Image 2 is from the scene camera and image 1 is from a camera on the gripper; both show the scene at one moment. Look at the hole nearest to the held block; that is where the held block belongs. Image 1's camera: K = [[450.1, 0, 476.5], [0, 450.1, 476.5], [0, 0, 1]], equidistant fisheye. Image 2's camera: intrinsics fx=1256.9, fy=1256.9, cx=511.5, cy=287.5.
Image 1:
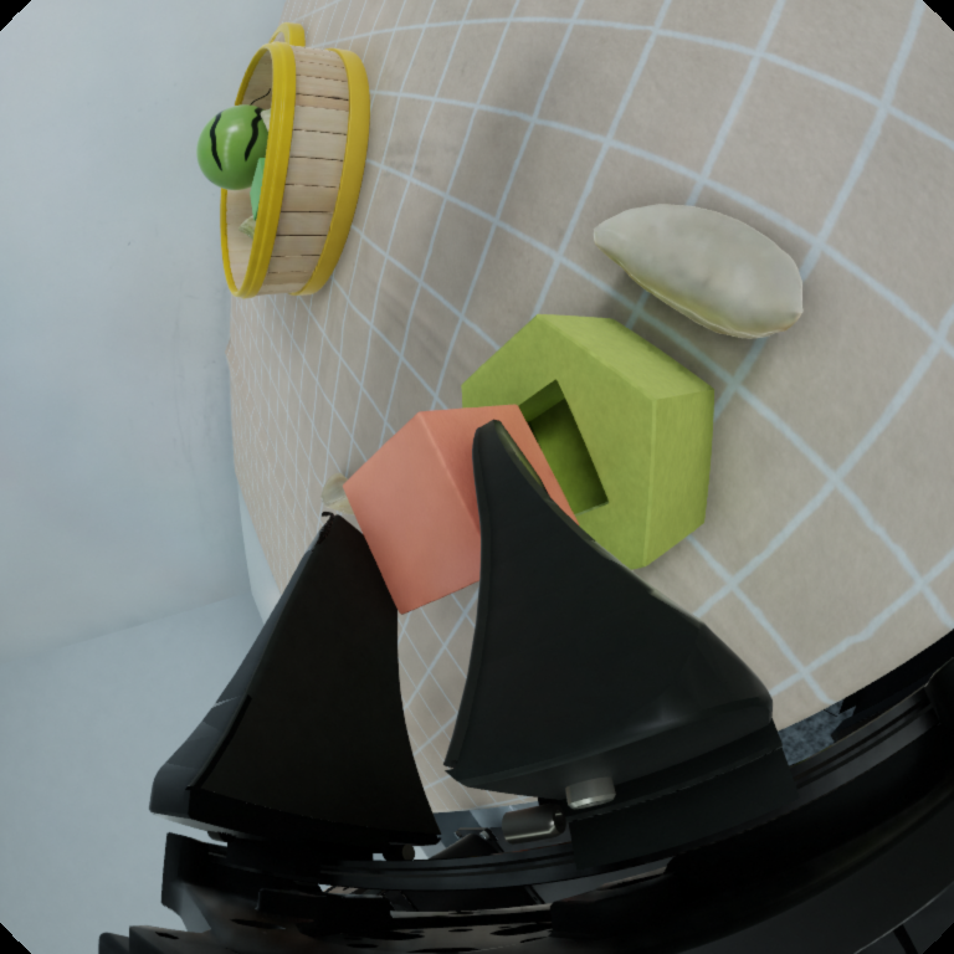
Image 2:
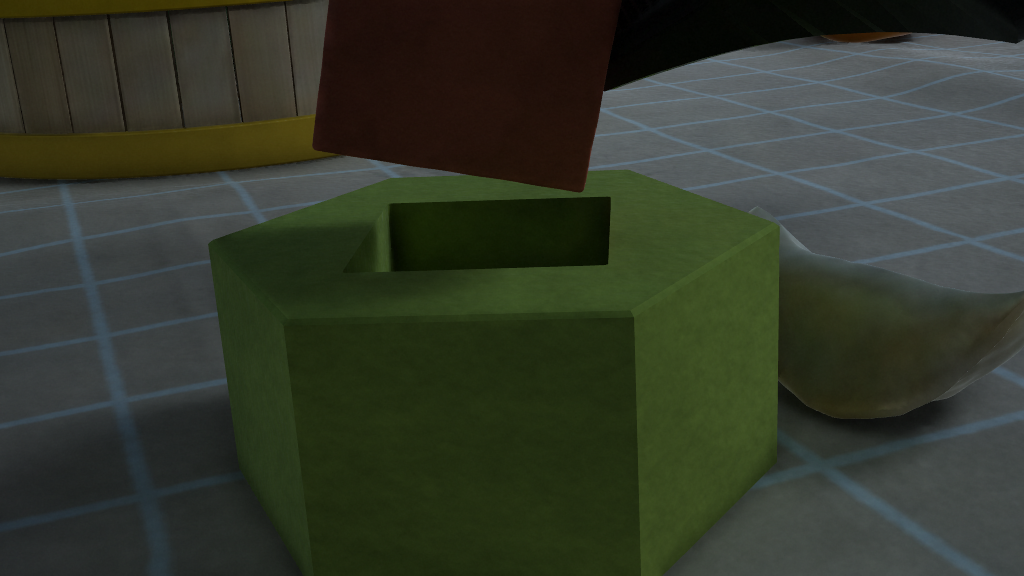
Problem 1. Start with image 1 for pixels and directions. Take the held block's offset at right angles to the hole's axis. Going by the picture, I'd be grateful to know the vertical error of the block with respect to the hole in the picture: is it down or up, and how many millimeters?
Down, 5 mm

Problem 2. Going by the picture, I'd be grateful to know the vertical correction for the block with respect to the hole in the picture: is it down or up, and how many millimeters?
Up, 5 mm

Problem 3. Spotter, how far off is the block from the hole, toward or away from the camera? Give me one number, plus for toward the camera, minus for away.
-3 mm

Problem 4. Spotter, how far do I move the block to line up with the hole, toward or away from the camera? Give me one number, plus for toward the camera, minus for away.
+3 mm

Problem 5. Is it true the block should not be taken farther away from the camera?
Yes

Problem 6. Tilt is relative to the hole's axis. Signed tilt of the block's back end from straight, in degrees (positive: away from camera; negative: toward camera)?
-13°

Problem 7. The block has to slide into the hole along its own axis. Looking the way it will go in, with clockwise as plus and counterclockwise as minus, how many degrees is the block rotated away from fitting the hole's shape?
-5°

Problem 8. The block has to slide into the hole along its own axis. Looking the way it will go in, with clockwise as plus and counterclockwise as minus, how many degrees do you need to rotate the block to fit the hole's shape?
+5°
